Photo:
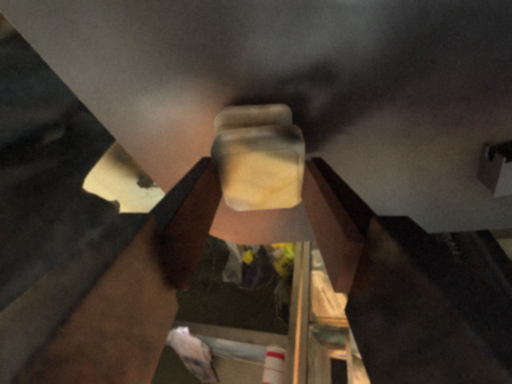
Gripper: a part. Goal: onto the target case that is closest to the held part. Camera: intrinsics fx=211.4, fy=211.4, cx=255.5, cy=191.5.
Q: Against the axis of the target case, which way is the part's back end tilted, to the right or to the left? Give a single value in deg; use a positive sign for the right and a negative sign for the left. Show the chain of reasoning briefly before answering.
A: Leading end at (260, 163)
10 mm back along its center line: (260, 178)
If it were straight, that would be at (256, 178)
The difference has a component of 4.1 px to the right
At about 2.59 px/mm, that's 4.1 / 2.59 = 1.6 mm
Its back end leans asin(1.6 / 10) = 9° that way, so its leading end points to the left
So: 9
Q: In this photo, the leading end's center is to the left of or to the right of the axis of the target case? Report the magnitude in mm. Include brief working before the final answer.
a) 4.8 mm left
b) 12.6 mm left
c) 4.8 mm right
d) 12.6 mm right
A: Leading end at (260, 163), target case at (252, 153)
Gap along the axis ≈ 7.4 mm
Pushed straight on, it lands at (263, 153)
Its miss has a component of 10.8 px to the right
Scale that way ≈ 2.24 px/mm
Offset = 10.8 / 2.24 = 4.8 mm
So: c
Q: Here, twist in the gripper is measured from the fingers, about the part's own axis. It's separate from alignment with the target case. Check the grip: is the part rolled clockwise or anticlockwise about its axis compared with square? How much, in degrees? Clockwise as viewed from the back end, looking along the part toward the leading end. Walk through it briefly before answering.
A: Across its leading end, its midline runs from (221, 166) to (301, 159)
Square in the fingers, that would run from (221, 162) to (300, 163)
So it's rolled about 7° anticlockwise
So: Anticlockwise, 7°
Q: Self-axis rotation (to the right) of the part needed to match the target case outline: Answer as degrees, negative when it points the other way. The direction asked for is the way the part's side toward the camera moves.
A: 1
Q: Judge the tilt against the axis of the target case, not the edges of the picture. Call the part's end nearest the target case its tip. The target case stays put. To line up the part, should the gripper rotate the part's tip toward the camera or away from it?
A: Rotate the tip 4° toward the camera.
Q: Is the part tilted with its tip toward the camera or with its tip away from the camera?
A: It's tilted 4° with its tip away from the camera.
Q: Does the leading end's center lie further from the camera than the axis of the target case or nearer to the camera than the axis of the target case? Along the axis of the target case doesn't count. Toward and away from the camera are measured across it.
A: Nearer
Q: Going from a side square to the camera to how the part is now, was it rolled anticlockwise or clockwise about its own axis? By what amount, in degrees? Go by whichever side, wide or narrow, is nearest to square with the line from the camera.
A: Anticlockwise, 7°
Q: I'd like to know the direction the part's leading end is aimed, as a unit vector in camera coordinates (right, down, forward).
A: [0.02, -0.68, 0.73]
